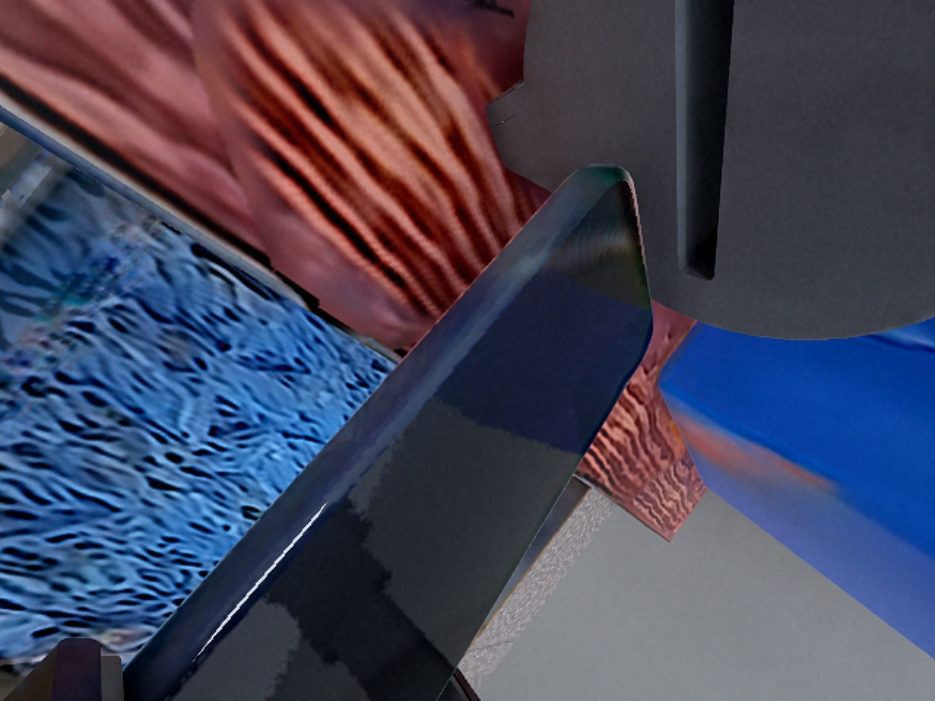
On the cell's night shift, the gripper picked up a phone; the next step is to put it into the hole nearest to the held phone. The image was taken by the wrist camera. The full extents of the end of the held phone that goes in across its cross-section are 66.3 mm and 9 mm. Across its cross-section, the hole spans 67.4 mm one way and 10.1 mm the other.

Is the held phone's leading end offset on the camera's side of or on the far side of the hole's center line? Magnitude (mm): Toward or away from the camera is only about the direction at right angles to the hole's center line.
Far side, 19.8 mm
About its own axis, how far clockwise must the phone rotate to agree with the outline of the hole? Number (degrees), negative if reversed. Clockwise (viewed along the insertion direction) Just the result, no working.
-1
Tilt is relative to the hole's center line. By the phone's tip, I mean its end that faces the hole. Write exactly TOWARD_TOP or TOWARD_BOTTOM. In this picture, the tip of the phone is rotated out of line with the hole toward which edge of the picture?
TOWARD_TOP
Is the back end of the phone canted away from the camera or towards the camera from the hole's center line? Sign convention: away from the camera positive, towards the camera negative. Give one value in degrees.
-1
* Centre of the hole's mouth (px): (698, 159)
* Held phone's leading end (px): (632, 258)
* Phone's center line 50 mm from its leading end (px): (521, 418)
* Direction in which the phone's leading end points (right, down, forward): [0.59, -0.77, 0.24]
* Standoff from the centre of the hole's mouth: 14.0 mm
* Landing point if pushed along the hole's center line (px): (666, 225)
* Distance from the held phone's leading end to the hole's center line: 20.8 mm
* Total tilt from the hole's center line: 10°
